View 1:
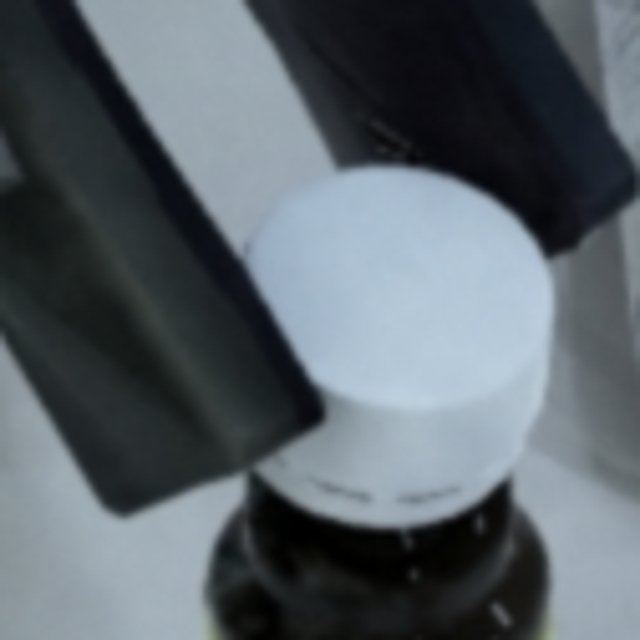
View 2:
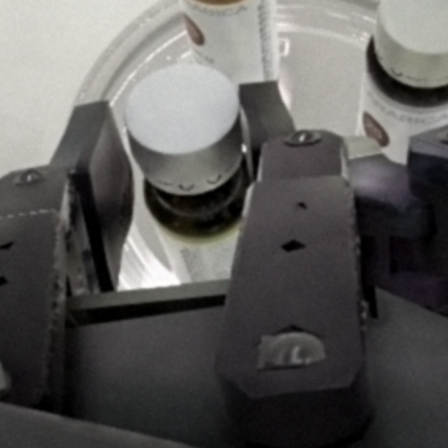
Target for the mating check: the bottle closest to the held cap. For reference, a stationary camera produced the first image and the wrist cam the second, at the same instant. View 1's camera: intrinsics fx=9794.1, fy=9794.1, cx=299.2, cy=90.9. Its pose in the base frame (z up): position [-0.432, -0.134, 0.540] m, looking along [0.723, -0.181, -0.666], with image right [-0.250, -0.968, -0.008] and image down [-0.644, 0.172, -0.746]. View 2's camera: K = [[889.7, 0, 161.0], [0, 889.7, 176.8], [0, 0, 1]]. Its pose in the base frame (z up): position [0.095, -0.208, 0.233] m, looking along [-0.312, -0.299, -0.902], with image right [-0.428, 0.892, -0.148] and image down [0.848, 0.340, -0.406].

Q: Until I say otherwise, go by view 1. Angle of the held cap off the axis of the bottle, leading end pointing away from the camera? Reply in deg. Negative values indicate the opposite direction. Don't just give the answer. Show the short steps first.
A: Leading end at [375, 408]
10 mm back along its center line: [392, 316]
If it were straight, that would be at [374, 300]
The difference has a component of 14.2 px closer to the camera
At about 10.15 px/mm, that's 14.2 / 10.15 = 1.4 mm
Its top leans asin(1.4 / 10) = 8° that way, so its leading end points farther from the camera
So: 8
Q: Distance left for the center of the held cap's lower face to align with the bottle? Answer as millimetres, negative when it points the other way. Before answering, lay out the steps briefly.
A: Leading end at [375, 408], bottle at [378, 479]
Gap along the axis ≈ 6.6 mm
Pushed straight on, it lands at [375, 478]
Its miss has a component of 3.1 px left
Scale that way ≈ 14.6 px/mm
Offset = 3.1 / 14.6 = 0.2 mm
So: -0.2
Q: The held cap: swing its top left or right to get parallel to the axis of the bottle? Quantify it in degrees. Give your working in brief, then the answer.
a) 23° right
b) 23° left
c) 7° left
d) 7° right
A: Leading end at [375, 408]
10 mm back along its center line: [392, 316]
If it were straight, that would be at [374, 300]
The difference has a component of 17.6 px right
At about 14.86 px/mm, that's 17.6 / 14.86 = 1.2 mm
Its top leans asin(1.2 / 10) = 7° that way, so its leading end points left
So: c
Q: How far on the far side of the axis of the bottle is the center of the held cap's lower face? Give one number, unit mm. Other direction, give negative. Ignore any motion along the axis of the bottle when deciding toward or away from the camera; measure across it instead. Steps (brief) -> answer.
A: View 1: leading end at [375, 408], bottle at [378, 479]
View 2: leading end at [190, 150], bottle at [193, 164]
Let g be the gap along the axis, d the offset away from view 1's camera, and s the offset to the right in view 1
s ≈ -0.2 mm
In view 1 it looks 4.8 mm out along the axis: 0.72 g + 0.7 d = 4.8
In view 2 it looks 2.7 mm out along the axis: 0.43 g - 0.54 d + 0.72 s = 2.7
Solving: g = 6.6 mm, d = 0.0 mm
So: 0.0
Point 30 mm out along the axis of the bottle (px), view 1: [377, 154]
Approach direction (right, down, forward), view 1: [0.01, 0.75, 0.67]
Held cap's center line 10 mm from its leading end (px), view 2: [183, 118]
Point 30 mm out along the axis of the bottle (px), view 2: [173, 90]
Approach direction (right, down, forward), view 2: [0.15, 0.41, 0.90]
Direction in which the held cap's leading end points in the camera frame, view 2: [0.15, 0.57, 0.81]
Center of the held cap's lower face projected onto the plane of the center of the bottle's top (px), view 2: [194, 165]
